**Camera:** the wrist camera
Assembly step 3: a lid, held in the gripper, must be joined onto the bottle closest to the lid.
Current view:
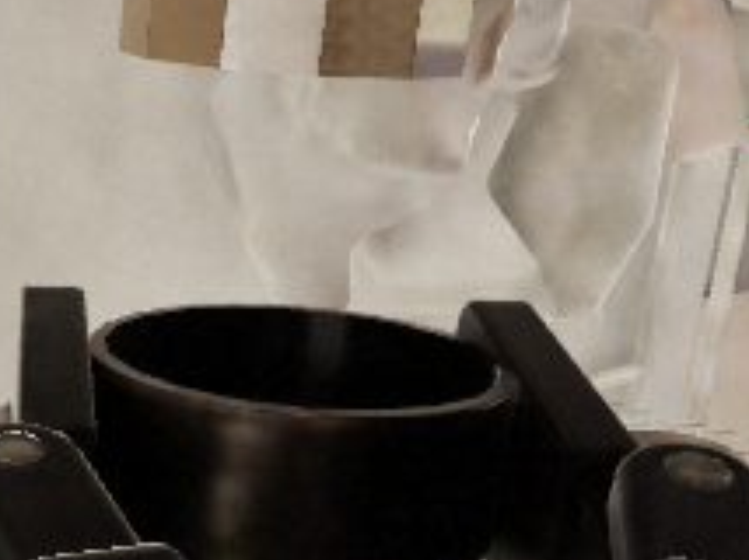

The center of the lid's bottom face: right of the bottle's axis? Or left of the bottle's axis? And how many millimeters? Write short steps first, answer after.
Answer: Leading end at (297,351), bottle at (289,62)
Gap along the axis ≈ 27.6 mm
Pushed straight on, it lands at (332,80)
Its miss has a component of 44.5 px right
Scale that way ≈ 9.66 px/mm
Offset = 44.5 / 9.66 = 4.6 mm
Answer: Right, 4.6 mm
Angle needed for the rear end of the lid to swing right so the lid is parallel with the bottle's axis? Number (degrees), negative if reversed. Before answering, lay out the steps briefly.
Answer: Leading end at (297,351)
10 mm back along its center line: (287,442)
If it were straight, that would be at (285,442)
The difference has a component of 1.7 px right
At about 9.61 px/mm, that's 1.7 / 9.61 = 0.2 mm
Its rear end leans asin(0.2 / 10) = 1° that way, so its leading end points left
Answer: -1
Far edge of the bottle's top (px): (293,52)
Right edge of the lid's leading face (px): (522,371)
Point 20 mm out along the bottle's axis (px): (269,236)
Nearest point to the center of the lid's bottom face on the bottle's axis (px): (261,299)
